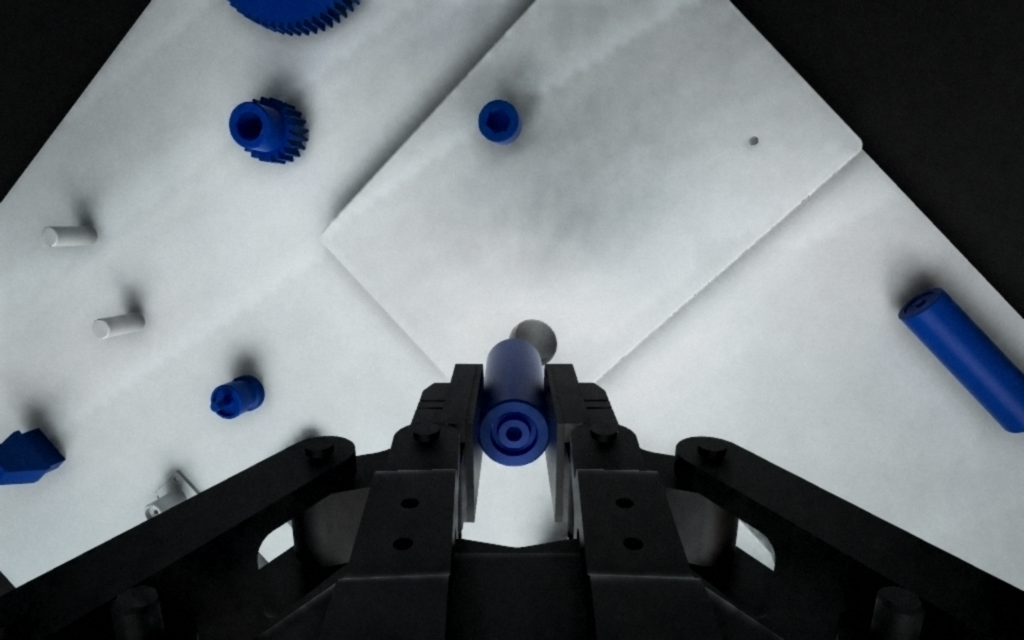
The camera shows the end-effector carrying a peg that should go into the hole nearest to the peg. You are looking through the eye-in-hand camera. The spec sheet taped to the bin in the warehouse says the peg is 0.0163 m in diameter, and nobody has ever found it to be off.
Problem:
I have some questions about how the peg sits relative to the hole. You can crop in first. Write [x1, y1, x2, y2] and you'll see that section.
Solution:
[450, 310, 620, 480]
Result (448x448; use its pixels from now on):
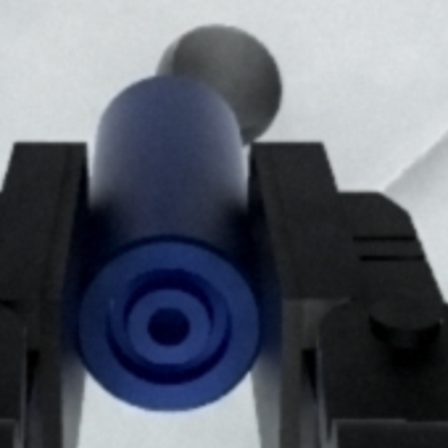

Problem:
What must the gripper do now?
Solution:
Swing the peg's back end 10 deg to the left and 6 deg toward the top of the picture, pivoting on its leading end. Then push it straight in.

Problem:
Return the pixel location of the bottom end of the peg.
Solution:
(168, 143)

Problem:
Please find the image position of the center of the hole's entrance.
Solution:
(217, 87)

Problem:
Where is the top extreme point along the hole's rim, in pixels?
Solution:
(217, 24)

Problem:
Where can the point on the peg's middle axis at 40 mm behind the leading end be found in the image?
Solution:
(168, 286)

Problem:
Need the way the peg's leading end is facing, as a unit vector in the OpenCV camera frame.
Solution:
[0.00, -0.25, 0.97]

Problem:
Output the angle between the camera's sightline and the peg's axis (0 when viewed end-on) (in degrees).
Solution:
19 deg

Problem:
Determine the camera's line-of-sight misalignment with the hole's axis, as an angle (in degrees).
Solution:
14 deg

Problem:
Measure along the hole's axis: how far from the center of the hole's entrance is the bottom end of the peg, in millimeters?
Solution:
Can't tell exactly from nearly end-on: about 18 to 42 mm. A look from the side would settle it.

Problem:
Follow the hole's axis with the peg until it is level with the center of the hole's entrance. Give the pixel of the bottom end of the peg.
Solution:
(213, 88)

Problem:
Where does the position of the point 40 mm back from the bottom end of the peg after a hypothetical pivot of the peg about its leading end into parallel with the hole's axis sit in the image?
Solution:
(89, 239)
